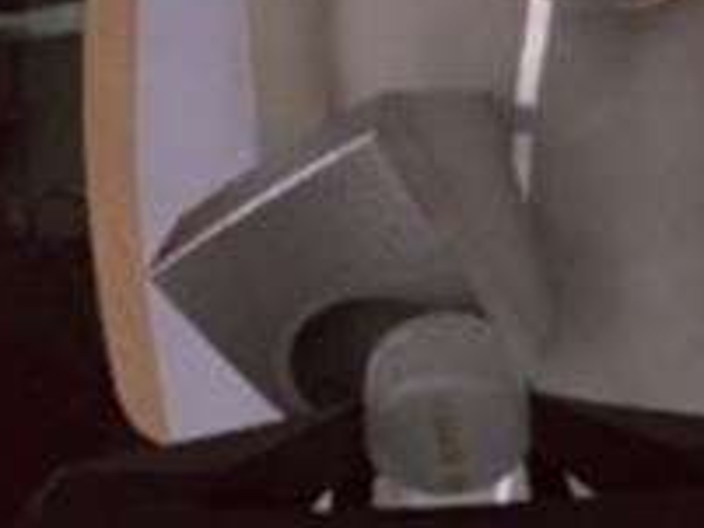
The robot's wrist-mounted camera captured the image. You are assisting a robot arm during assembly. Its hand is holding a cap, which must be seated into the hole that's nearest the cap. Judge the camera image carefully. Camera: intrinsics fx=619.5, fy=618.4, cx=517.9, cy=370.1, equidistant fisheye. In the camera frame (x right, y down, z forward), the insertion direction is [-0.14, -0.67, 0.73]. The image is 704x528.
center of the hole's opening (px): (376, 369)
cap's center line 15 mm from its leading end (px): (447, 429)
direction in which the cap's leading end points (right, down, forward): [-0.12, -0.62, 0.78]
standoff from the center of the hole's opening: 0.3 cm
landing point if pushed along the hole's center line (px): (444, 366)
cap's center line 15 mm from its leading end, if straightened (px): (449, 433)
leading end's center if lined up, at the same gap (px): (376, 380)

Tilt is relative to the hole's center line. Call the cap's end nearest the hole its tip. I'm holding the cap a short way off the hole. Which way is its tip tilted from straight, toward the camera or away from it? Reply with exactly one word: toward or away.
away

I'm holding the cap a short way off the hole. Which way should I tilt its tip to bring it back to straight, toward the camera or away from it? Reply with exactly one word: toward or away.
toward

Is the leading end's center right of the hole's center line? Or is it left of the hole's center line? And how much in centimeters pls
right, 1.4 cm

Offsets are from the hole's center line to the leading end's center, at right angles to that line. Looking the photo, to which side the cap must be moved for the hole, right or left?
Left
